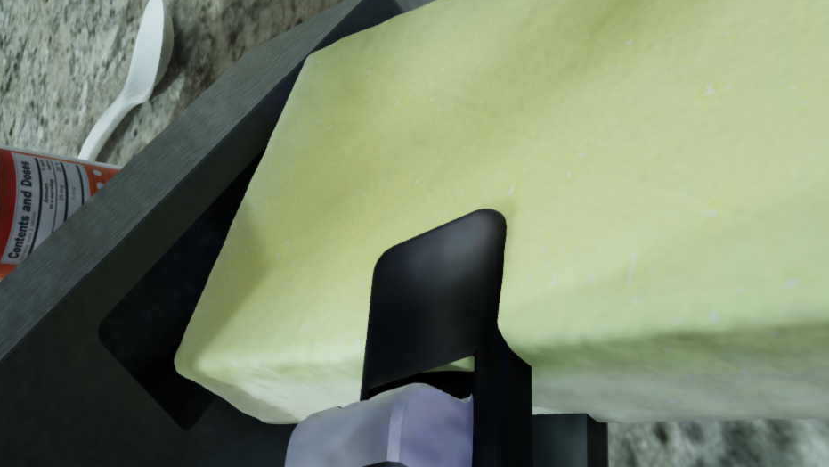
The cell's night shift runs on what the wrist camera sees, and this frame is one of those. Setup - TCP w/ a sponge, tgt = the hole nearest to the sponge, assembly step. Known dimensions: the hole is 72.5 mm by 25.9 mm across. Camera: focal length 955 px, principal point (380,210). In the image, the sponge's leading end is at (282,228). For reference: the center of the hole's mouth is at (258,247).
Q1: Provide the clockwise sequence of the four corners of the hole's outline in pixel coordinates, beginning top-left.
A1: (317,91), (385,183), (186,434), (89,331)
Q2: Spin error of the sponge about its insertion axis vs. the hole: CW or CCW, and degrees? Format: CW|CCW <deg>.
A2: CCW 17
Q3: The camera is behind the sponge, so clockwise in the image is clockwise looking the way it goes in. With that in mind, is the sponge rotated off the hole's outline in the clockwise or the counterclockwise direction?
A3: It's rotated off in the counterclockwise direction.
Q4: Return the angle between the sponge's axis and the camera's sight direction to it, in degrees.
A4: 40°
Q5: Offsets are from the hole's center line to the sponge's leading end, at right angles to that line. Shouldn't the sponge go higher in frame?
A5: No
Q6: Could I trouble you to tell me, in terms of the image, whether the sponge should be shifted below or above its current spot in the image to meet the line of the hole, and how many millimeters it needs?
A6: Below, 2.3 mm
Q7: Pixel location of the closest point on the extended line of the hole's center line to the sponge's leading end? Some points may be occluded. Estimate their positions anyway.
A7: (298,236)
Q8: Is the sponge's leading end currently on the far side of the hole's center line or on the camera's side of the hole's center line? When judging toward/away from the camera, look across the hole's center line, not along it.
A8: Camera's side
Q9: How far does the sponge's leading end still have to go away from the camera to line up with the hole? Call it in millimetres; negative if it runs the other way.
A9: +3.1
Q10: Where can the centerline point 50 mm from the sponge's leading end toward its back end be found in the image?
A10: (497,178)
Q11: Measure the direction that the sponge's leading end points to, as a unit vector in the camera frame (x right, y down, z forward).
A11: [-0.71, 0.16, 0.69]
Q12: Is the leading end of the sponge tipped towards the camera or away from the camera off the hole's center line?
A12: Towards
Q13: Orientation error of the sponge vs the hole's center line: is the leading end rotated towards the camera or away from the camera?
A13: Towards
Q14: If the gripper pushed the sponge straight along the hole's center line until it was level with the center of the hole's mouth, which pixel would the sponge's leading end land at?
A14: (242,239)
